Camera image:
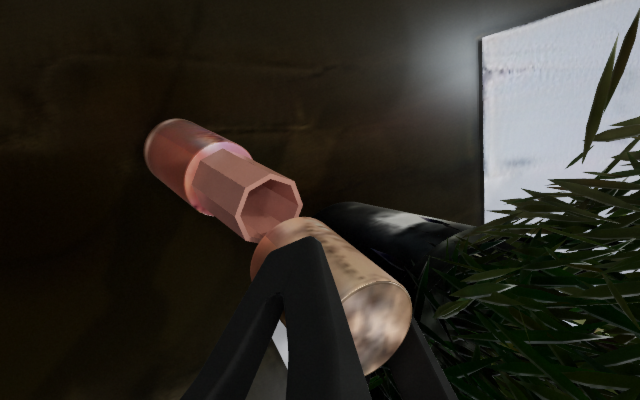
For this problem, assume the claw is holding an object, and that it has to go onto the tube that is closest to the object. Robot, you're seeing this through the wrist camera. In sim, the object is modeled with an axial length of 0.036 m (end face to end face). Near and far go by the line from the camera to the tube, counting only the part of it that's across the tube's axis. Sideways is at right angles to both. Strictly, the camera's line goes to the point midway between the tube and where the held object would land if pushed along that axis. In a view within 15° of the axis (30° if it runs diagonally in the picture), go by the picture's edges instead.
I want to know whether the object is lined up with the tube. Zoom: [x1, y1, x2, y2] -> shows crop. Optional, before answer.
[160, 120, 440, 400]
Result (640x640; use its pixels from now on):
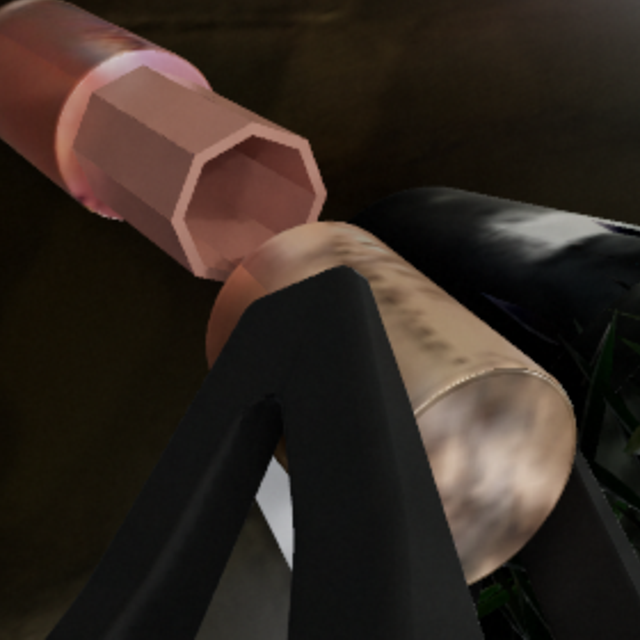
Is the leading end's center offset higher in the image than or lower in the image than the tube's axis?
Lower
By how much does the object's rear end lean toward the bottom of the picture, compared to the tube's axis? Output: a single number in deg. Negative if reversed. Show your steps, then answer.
Leading end at (304, 318)
30 mm back along its center line: (441, 454)
If it were straight, that would be at (456, 431)
The difference has a component of 27.4 px toward the bottom of the picture
At about 10.07 px/mm, that's 27.4 / 10.07 = 2.7 mm
Its rear end leans asin(2.7 / 30) = 5° that way, so its leading end points toward the top of the picture
Answer: 5
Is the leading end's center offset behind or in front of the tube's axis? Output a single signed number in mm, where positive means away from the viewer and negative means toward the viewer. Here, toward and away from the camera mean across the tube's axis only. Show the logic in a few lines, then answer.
Leading end at (304, 318), tube at (252, 206)
Gap along the axis ≈ 6.7 mm
Pushed straight on, it lands at (276, 298)
Its miss has a component of 72.8 px away from the viewer
Scale that way ≈ 6.68 px/mm
Offset = 72.8 / 6.68 = 10.9 mm
Answer: 10.9
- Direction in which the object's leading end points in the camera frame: [-0.50, -0.36, 0.79]
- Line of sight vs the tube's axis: 34°
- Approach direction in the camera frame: [-0.55, -0.29, 0.79]
